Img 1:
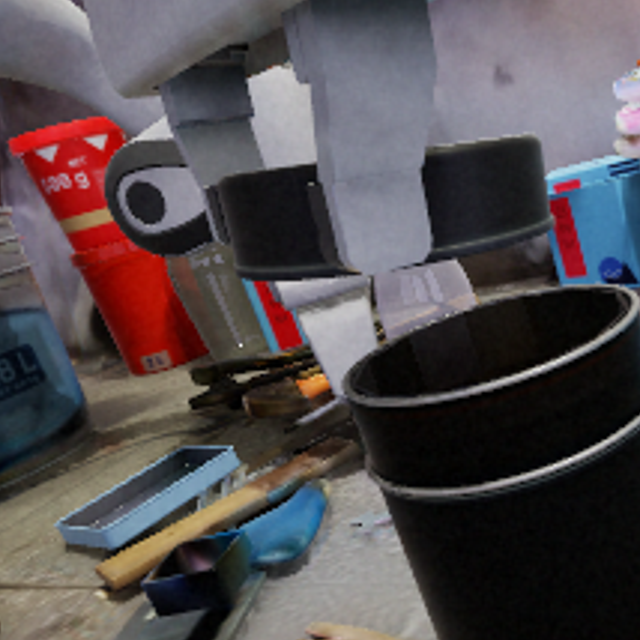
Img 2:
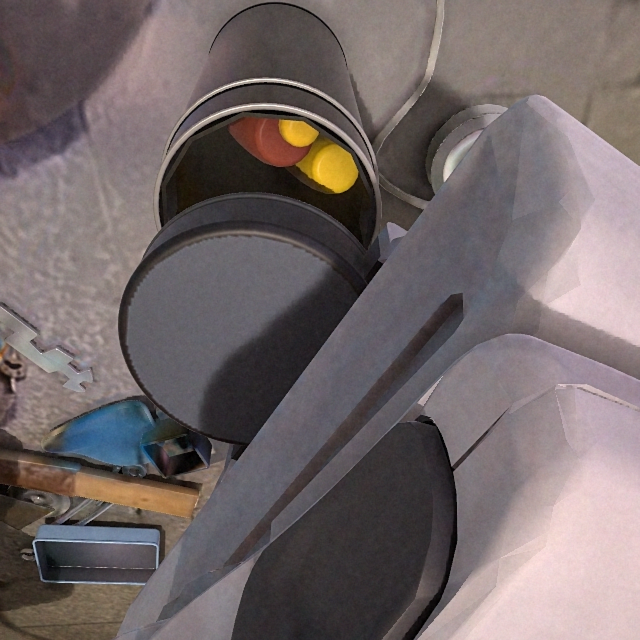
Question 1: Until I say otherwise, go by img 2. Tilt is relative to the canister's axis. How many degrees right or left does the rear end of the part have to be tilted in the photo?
5° right.
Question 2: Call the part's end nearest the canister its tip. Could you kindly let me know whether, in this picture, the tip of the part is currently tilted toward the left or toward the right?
The tip is tilted toward the right.
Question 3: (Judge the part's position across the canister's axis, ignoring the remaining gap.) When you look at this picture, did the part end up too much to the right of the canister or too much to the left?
left
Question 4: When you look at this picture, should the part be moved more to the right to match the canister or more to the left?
right
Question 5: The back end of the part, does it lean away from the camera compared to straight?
No
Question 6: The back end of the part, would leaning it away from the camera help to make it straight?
Yes
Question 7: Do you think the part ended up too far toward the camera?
No
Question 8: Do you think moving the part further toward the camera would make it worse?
No
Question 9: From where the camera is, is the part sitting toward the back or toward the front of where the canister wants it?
back
